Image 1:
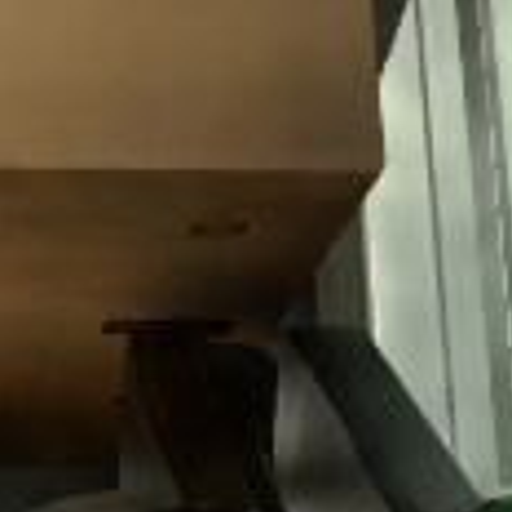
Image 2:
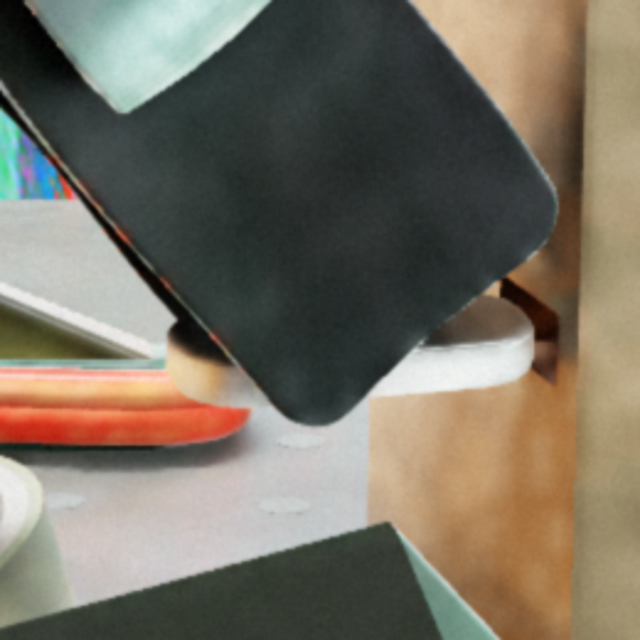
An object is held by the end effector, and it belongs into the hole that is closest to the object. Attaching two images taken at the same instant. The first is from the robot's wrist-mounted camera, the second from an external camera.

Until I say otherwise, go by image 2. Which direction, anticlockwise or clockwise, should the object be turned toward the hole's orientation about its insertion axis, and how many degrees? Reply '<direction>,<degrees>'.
anticlockwise,7
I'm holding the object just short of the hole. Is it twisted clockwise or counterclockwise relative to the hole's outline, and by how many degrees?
Clockwise, 7 degrees.
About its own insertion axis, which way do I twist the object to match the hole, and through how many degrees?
Counterclockwise, through 7 degrees.
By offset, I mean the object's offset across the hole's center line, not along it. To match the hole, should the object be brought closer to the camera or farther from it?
Farther
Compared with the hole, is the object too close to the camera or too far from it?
Too close
